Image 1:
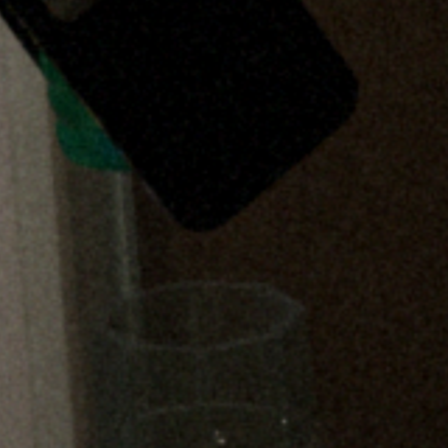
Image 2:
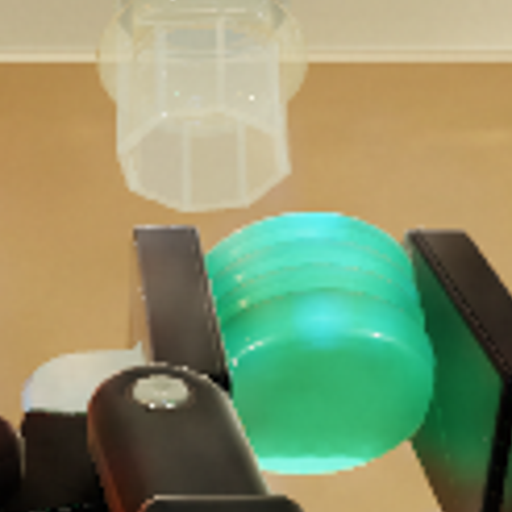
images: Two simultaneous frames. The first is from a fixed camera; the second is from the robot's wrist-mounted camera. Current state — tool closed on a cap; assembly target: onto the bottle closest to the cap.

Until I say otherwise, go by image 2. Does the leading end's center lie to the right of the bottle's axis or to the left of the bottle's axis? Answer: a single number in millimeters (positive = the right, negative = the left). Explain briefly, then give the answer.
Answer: Leading end at [297, 290], bottle at [203, 161]
Gap along the axis ≈ 15.3 mm
Pushed straight on, it lands at [291, 182]
Its miss has a component of 87.4 px to the right
Scale that way ≈ 8.58 px/mm
Offset = 87.4 / 8.58 = 10.2 mm
=> 10.2
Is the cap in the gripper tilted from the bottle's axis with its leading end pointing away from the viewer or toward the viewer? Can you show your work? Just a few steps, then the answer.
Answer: If it were straight, the cap would be seen about 57° from end-on
It's seen about 48° from end-on
Its back end leans 57 - 48 = 9° toward the viewer, so its leading end points away from the viewer
=> away
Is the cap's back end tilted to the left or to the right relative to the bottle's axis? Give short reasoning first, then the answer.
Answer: Leading end at [297, 290]
10 mm back along its center line: [309, 358]
If it were straight, that would be at [302, 367]
The difference has a component of 7.4 px to the right
At about 9.35 px/mm, that's 7.4 / 9.35 = 0.8 mm
Its back end leans asin(0.8 / 10) = 5° that way, so its leading end points to the left
=> right
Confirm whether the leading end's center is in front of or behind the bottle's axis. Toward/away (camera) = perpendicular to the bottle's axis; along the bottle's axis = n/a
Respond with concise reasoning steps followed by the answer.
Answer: Image 2: leading end at [297, 290], bottle at [203, 161]
Image 1: leading end at [195, 125], bottle at [197, 315]
Let g be the gap along the axis, d the offset away from image 2's camera, and s the offset to the right in image 2
s ≈ 10.2 mm
In image 2 it looks 14.7 mm out along the axis: 0.78 g + 0.62 d - 0.02 s = 14.7
In image 1 it looks 0.9 mm across the axis (right is positive): 0.94 d - 0.35 s = 0.9
Solving: g = 15.3 mm, d = 4.8 mm
=> behind
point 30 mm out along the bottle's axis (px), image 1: [177, 13]
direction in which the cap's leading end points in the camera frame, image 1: [0.25, 0.93, 0.27]
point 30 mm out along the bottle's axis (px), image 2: [206, 385]
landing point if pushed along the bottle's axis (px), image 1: [204, 275]
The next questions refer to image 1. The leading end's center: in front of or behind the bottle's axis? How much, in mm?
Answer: behind, 11.2 mm
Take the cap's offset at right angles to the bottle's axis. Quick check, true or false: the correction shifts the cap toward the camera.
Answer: True
